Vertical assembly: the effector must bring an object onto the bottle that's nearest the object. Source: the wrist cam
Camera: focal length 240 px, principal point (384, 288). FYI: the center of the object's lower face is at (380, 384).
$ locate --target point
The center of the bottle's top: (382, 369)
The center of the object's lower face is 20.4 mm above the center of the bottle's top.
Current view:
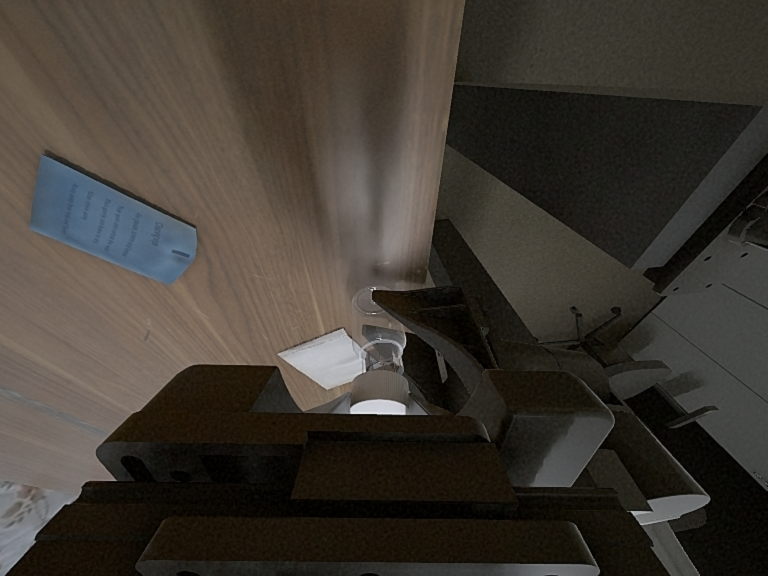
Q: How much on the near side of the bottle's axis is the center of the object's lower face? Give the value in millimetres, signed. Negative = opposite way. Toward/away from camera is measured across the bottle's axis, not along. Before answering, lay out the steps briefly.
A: Leading end at (380, 384), bottle at (382, 369)
Gap along the axis ≈ 20.4 mm
Pushed straight on, it lands at (377, 357)
Its miss has a component of 12.6 px to the near side
Scale that way ≈ 0.72 px/mm
Offset = 12.6 / 0.72 = 17.5 mm
Answer: 17.5

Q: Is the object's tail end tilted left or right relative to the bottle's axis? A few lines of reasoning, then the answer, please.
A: Leading end at (380, 384)
10 mm back along its center line: (379, 399)
If it were straight, that would be at (381, 399)
The difference has a component of 1.9 px left
At about 1.6 px/mm, that's 1.9 / 1.6 = 1.2 mm
Its tail end leans asin(1.2 / 10) = 7° that way, so its leading end points right
Answer: left
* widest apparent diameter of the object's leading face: 56 px
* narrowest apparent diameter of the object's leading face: 27 px
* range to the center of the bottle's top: 19.6 cm
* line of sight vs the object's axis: 63°
